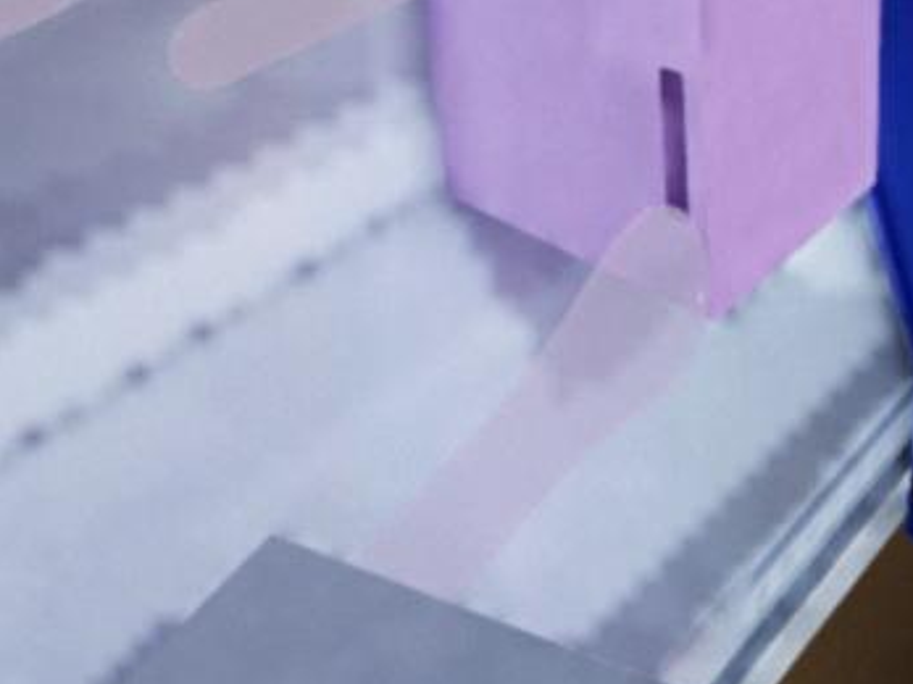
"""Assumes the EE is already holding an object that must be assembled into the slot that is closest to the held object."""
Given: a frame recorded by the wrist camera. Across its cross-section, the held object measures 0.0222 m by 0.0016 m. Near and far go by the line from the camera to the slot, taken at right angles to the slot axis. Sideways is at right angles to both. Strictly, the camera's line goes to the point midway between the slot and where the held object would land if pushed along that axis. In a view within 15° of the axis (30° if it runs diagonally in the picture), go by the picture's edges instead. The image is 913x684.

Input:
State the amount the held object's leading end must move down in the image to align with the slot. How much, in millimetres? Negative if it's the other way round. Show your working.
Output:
Leading end at (701, 246), slot at (674, 146)
Gap along the axis ≈ 0.5 mm
Pushed straight in, it lands at (703, 245)
Its miss has a component of 96.3 px down in the image
Scale that way ≈ 7.03 px/mm
Offset = 96.3 / 7.03 = 13.7 mm
So: -13.7
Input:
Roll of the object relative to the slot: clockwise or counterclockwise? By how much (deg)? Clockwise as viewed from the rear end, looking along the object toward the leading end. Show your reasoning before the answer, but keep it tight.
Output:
Across its leading end, its midline runs from (692, 216) to (709, 277)
Matched to the slot, that would run from (702, 216) to (700, 276)
So it's rolled about 19° counterclockwise
So: 19° counterclockwise
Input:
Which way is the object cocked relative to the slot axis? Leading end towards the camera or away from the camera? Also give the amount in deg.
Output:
16° away
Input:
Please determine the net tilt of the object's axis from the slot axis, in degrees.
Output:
17
